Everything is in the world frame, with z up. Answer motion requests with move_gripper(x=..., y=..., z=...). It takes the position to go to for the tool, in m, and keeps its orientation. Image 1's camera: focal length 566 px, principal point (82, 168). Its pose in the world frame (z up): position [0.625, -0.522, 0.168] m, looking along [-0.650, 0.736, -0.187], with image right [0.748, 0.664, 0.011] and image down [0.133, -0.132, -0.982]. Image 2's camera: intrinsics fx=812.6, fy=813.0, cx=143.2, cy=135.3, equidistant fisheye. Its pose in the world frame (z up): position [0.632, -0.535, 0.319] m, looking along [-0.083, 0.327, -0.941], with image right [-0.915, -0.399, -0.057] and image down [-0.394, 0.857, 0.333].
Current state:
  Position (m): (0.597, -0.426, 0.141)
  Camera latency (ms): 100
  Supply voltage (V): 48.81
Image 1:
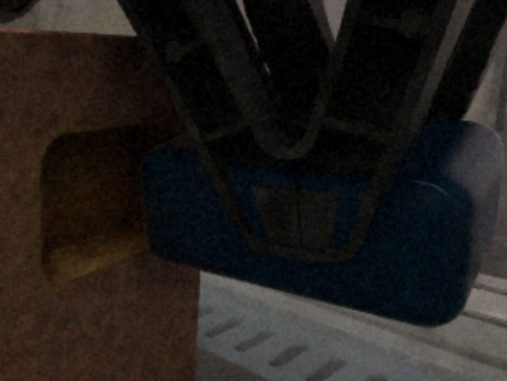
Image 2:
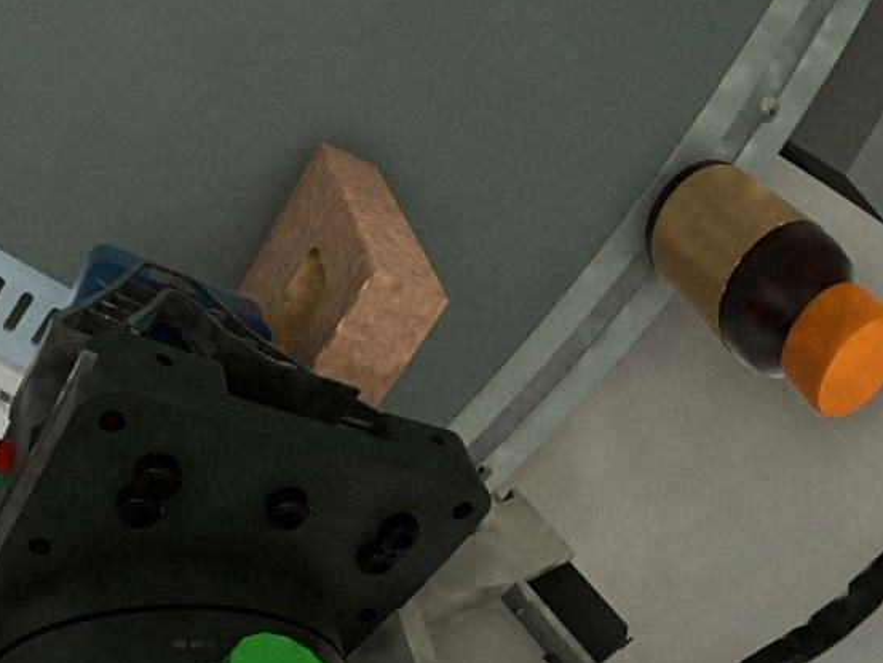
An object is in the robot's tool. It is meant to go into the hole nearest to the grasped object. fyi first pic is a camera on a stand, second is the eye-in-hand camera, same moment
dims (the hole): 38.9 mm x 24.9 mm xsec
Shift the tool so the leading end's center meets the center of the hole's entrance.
move_gripper(x=0.594, y=-0.444, z=0.140)
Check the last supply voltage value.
48.81 V
